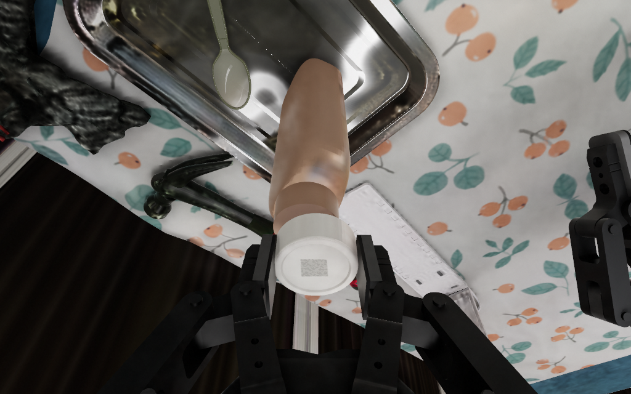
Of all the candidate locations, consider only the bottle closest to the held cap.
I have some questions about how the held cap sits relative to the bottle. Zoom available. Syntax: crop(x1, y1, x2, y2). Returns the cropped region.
crop(250, 160, 400, 310)
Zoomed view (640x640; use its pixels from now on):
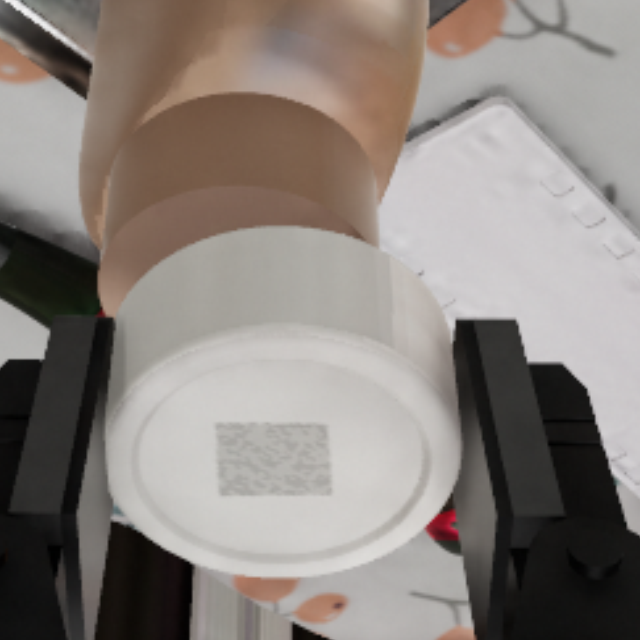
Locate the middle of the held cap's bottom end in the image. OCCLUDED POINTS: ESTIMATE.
[280, 355]
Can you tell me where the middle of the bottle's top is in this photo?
[240, 291]
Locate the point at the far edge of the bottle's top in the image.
[239, 385]
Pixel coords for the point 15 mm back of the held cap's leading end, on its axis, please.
[280, 447]
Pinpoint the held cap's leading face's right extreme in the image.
[451, 357]
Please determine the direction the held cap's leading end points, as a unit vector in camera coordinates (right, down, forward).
[0.00, -0.60, 0.80]
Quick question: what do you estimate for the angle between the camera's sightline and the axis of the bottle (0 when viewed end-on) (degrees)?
46 degrees
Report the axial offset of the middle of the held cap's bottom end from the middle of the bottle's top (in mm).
14 mm
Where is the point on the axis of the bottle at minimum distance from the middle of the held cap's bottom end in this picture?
[237, 376]
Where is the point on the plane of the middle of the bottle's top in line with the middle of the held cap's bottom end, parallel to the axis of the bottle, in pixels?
[280, 271]
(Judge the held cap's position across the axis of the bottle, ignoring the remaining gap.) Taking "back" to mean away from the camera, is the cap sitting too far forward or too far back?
too far forward
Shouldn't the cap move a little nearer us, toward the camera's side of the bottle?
No
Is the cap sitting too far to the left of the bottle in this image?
No
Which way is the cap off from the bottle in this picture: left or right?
right
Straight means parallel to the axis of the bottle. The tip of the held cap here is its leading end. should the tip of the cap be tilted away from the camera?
no
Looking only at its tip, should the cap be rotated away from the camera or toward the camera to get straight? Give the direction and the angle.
Toward the camera, 5°
